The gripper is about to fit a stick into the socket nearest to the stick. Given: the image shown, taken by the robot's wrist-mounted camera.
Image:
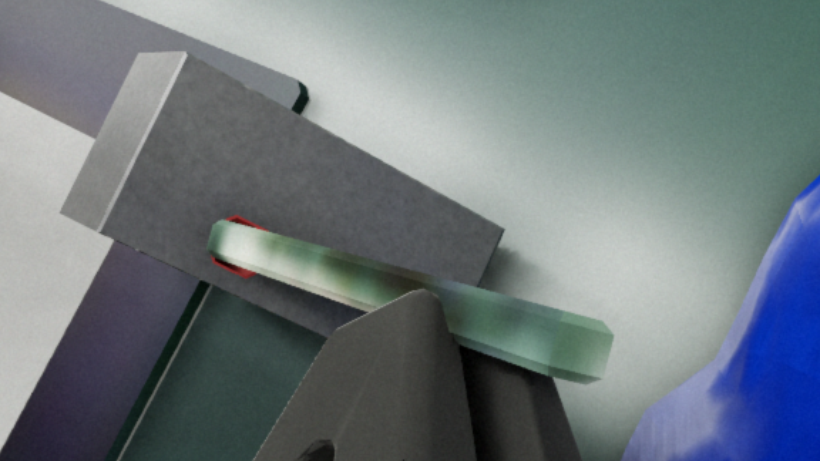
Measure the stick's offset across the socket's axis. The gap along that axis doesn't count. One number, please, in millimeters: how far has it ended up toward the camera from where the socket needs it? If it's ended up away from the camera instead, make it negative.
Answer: +5.0 mm

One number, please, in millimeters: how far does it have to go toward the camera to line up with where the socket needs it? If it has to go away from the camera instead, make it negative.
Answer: -5.0 mm

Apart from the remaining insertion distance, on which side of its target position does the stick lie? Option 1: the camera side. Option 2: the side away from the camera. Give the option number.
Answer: 1

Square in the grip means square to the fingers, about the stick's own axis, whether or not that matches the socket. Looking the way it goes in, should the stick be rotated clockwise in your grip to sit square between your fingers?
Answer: Yes

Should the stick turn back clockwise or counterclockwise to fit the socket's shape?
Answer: clockwise

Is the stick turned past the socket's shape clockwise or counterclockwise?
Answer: counterclockwise
